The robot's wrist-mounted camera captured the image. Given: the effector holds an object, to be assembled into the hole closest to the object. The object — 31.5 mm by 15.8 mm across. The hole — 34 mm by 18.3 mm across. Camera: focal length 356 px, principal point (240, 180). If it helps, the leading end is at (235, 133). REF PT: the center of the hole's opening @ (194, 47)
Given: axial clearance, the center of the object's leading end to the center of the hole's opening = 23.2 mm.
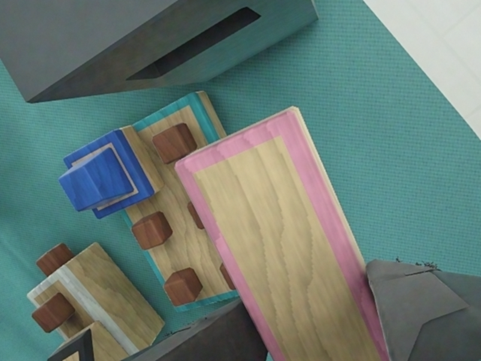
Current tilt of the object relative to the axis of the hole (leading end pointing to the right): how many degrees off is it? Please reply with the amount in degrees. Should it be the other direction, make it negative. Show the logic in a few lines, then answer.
Leading end at (235, 133)
50 mm back along its center line: (314, 301)
If it were straight, that would be at (316, 300)
The difference has a component of 2.3 px to the left
At about 3.68 px/mm, that's 2.3 / 3.68 = 0.6 mm
Its tail end leans asin(0.6 / 50) = 1° that way, so its leading end points to the right
So: 1
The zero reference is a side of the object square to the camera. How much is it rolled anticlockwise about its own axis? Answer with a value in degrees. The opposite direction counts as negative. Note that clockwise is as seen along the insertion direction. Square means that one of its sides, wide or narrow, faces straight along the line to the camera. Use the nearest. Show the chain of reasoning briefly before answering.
Across its leading end, its midline runs from (183, 157) to (294, 106)
Square to the camera, that would run from (178, 160) to (293, 106)
So it's rolled about 17° anticlockwise
So: 17
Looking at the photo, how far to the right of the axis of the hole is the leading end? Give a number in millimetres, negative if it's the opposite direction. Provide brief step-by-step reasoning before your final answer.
Leading end at (235, 133), hole at (194, 47)
Gap along the axis ≈ 23.2 mm
Pushed straight in, it lands at (192, 44)
Its miss has a component of 0.9 px to the left
Scale that way ≈ 4.13 px/mm
Offset = 0.9 / 4.13 = 0.2 mm
So: -0.2
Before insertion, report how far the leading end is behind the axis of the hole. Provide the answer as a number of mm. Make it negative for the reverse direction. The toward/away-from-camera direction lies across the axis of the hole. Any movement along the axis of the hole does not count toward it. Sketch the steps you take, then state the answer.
Leading end at (235, 133), hole at (194, 47)
Gap along the axis ≈ 23.2 mm
Pushed straight in, it lands at (192, 44)
Its miss has a component of 3.7 px toward the viewer
Scale that way ≈ 0.91 px/mm
Offset = 3.7 / 0.91 = 4.1 mm
So: -4.1
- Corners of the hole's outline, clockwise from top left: (122, 80), (245, 5), (262, 16), (157, 78)
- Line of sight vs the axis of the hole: 78 degrees
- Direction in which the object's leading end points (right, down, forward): [-0.43, -0.89, -0.17]
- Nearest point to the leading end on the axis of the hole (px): (235, 132)
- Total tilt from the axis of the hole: 1 degree
